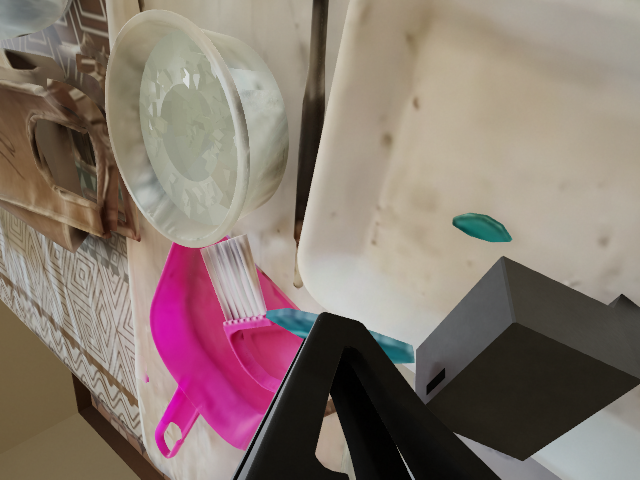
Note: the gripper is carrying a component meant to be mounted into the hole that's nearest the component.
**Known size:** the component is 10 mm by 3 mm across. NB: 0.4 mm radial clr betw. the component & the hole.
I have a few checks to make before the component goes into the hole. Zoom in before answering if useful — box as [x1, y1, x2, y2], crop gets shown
[360, 310, 460, 410]
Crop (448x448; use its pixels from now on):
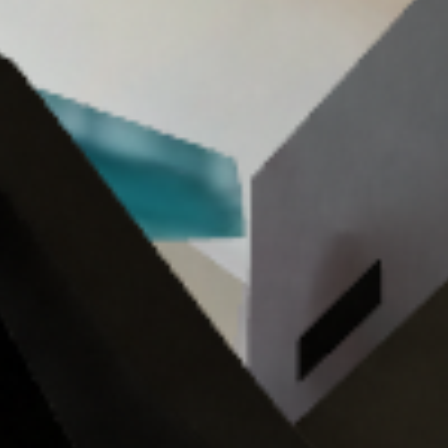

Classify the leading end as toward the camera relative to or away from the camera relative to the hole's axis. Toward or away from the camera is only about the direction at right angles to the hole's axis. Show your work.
Leading end at (247, 216), hole at (338, 321)
Gap along the axis ≈ 6.3 mm
Pushed straight in, it lands at (323, 249)
Its miss has a component of 39.5 px away from the camera
Scale that way ≈ 6.03 px/mm
Offset = 39.5 / 6.03 = 6.6 mm
Answer: Away

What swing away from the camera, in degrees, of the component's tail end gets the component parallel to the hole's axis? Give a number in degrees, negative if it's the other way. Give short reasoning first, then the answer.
Leading end at (247, 216)
10 mm back along its center line: (125, 178)
If it were straight, that would be at (124, 162)
The difference has a component of 5.2 px toward the camera
At about 4.55 px/mm, that's 5.2 / 4.55 = 1.1 mm
Its tail end leans asin(1.1 / 10) = 6° that way, so its leading end points away from the camera
Answer: 6

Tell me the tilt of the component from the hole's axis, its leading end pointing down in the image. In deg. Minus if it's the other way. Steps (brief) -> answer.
Leading end at (247, 216)
10 mm back along its center line: (125, 178)
If it were straight, that would be at (124, 162)
The difference has a component of 14.7 px down in the image
At about 14.14 px/mm, that's 14.7 / 14.14 = 1.0 mm
Its tail end leans asin(1.0 / 10) = 6° that way, so its leading end points up in the image
Answer: -6

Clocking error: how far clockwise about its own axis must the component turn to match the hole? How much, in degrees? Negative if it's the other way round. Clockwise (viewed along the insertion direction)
5
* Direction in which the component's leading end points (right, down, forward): [0.92, 0.32, 0.24]
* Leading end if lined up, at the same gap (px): (259, 286)
